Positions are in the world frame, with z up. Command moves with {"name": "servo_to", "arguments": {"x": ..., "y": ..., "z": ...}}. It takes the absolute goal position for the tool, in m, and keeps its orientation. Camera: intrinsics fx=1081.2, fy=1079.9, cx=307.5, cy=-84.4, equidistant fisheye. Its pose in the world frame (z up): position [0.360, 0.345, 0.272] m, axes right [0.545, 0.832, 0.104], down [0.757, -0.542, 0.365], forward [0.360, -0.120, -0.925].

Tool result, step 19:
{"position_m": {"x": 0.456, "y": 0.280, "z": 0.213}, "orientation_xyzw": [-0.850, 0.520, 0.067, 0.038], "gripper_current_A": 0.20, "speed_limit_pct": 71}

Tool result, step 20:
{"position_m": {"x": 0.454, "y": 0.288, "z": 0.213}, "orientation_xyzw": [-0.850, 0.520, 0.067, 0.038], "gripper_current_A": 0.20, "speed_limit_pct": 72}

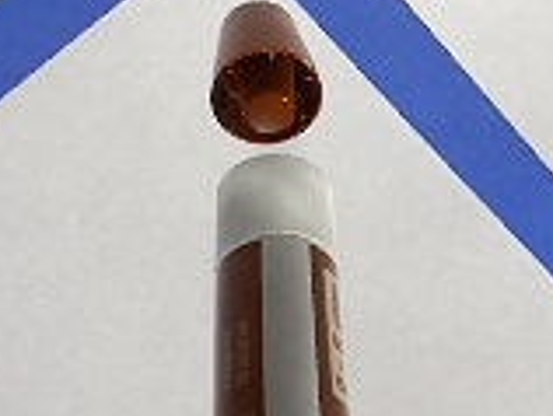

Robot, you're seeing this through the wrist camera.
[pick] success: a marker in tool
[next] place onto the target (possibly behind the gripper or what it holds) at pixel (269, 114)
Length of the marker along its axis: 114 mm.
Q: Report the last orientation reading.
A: [-0.850, 0.520, 0.067, 0.038]
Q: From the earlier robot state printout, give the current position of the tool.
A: {"x": 0.454, "y": 0.288, "z": 0.213}
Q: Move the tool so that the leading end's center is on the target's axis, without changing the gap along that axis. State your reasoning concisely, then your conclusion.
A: Now at {"x": 0.454, "y": 0.288, "z": 0.213}
Move by {"x": -0.004, "y": 0.003, "z": 0.000}
x: 0.454 - 0.004 = 0.450
y: 0.288 + 0.003 = 0.291
z: 0.213 + 0.000 = 0.213
Answer: {"name": "servo_to", "arguments": {"x": 0.450, "y": 0.291, "z": 0.213}}
